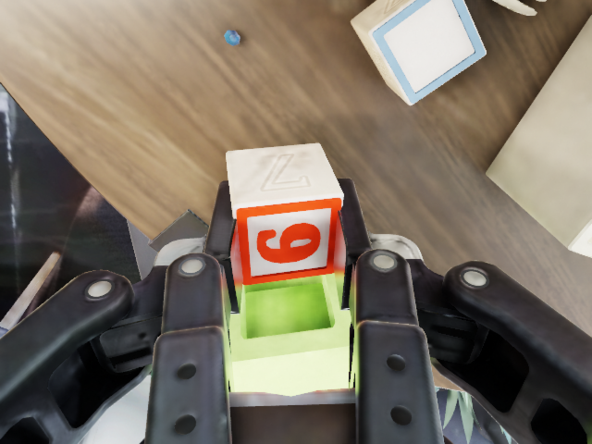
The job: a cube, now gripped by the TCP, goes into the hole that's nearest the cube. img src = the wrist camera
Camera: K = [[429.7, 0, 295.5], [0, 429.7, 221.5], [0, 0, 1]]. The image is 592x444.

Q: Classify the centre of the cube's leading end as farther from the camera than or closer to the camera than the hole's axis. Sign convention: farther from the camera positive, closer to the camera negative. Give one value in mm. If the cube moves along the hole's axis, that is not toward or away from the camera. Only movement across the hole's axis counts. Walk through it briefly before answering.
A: Leading end at [281, 248], hole at [284, 295]
Gap along the axis ≈ 18.7 mm
Pushed straight in, it lands at [286, 284]
Its miss has a component of 10.7 px farther from the camera
Scale that way ≈ 2.22 px/mm
Offset = 10.7 / 2.22 = 4.8 mm
So: 4.8

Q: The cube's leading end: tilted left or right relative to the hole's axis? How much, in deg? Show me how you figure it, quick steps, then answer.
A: Leading end at [281, 248]
30 mm back along its center line: [280, 171]
If it were straight, that would be at [272, 176]
The difference has a component of 7.8 px right
At about 3.5 px/mm, that's 7.8 / 3.5 = 2.2 mm
Its rear end leans asin(2.2 / 30) = 4° that way, so its leading end points left
So: 4 degrees left

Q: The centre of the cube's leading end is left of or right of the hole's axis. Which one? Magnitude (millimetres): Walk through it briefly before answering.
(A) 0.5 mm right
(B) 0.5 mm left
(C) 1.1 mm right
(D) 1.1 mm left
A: Leading end at [281, 248], hole at [284, 295]
Gap along the axis ≈ 18.7 mm
Pushed straight in, it lands at [286, 284]
Its miss has a component of 3.1 px right
Scale that way ≈ 2.8 px/mm
Offset = 3.1 / 2.8 = 1.1 mm
So: C

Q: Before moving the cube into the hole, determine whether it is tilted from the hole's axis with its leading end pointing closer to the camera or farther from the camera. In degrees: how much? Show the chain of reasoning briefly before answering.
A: Leading end at [281, 248]
30 mm back along its center line: [280, 171]
If it were straight, that would be at [272, 176]
The difference has a component of 3.9 px farther from the camera
At about 2.1 px/mm, that's 3.9 / 2.1 = 1.9 mm
Its rear end leans asin(1.9 / 30) = 4° that way, so its leading end points closer to the camera
So: 4 degrees closer

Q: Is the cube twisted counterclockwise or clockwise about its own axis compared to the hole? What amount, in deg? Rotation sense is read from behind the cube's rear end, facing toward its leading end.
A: 4 degrees counterclockwise

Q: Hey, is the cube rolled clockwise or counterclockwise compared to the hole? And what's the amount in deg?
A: 4 degrees counterclockwise
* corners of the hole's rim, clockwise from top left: [239, 267], [321, 256], [336, 326], [240, 339]
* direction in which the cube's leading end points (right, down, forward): [0.00, 0.78, 0.63]
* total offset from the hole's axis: 4.9 mm
